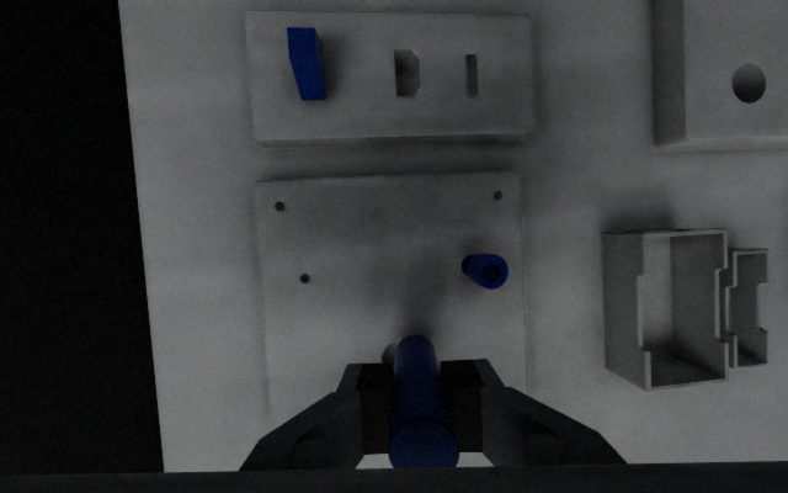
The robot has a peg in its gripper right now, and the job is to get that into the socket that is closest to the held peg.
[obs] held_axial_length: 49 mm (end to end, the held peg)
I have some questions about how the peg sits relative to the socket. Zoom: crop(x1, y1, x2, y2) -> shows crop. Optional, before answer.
crop(320, 263, 550, 493)
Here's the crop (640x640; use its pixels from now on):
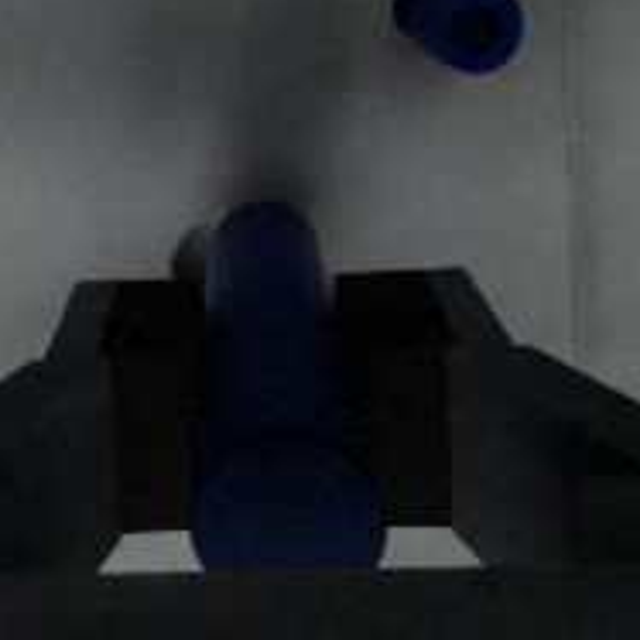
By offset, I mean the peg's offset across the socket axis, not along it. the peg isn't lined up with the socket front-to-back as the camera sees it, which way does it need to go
back, away from the camera
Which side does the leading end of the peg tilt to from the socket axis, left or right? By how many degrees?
right, 7°
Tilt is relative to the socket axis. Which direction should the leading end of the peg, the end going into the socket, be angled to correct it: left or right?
left
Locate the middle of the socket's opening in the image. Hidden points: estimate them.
(228,270)
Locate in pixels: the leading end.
(264,252)
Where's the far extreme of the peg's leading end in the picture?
(280,303)
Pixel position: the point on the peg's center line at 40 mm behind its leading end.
(281,447)
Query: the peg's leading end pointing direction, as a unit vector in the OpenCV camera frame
[0.04, -0.05, 1.00]
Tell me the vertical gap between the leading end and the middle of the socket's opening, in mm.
3.8 mm
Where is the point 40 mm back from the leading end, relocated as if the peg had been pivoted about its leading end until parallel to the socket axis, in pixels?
(337,440)
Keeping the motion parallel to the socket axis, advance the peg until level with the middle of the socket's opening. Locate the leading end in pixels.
(260,241)
